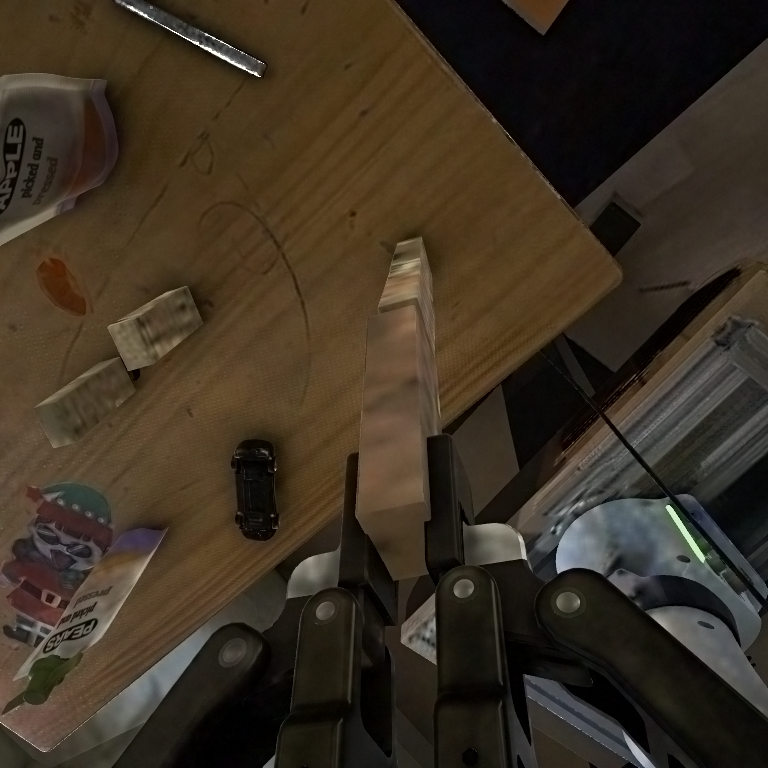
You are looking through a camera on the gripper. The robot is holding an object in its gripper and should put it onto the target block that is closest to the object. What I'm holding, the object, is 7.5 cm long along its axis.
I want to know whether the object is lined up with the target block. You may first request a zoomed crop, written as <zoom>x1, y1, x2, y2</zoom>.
<zoom>120, 180, 580, 640</zoom>
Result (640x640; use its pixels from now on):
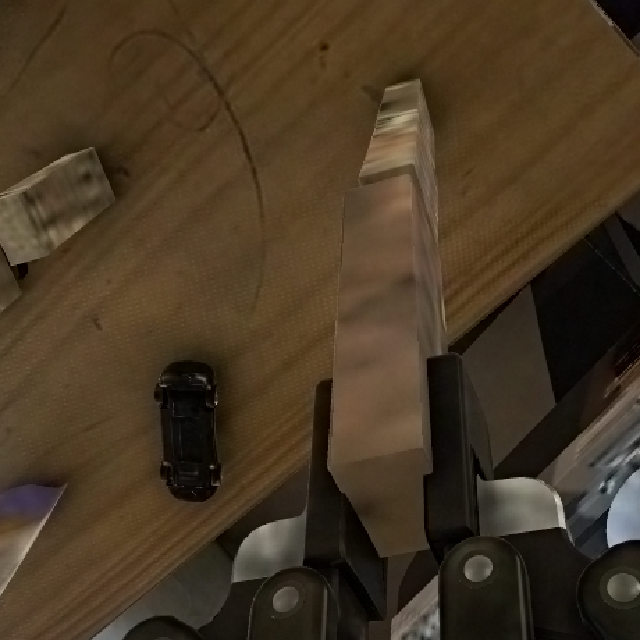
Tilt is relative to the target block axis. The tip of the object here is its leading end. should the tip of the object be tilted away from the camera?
yes
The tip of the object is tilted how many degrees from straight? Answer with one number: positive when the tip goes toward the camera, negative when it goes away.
+17°
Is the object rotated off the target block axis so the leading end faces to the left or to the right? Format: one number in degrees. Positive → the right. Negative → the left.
-6
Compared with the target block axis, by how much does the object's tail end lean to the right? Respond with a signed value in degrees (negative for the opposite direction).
+6
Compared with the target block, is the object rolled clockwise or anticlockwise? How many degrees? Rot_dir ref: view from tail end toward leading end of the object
1 degree anticlockwise
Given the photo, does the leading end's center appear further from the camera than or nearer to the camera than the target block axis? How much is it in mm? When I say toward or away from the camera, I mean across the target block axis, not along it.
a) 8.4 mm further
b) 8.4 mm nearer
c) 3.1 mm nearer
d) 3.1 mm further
b
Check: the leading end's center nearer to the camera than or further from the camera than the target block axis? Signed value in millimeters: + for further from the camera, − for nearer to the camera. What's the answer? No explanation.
-8.4
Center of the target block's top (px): [398, 215]
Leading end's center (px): [393, 226]
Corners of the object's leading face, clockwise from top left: [342, 190], [409, 171], [441, 260], [378, 276]
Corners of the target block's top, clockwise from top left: [356, 177], [413, 162], [439, 251], [384, 265]
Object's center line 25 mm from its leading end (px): [395, 298]
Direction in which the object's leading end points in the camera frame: [0.01, -0.63, 0.78]
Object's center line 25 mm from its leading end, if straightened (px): [387, 266]
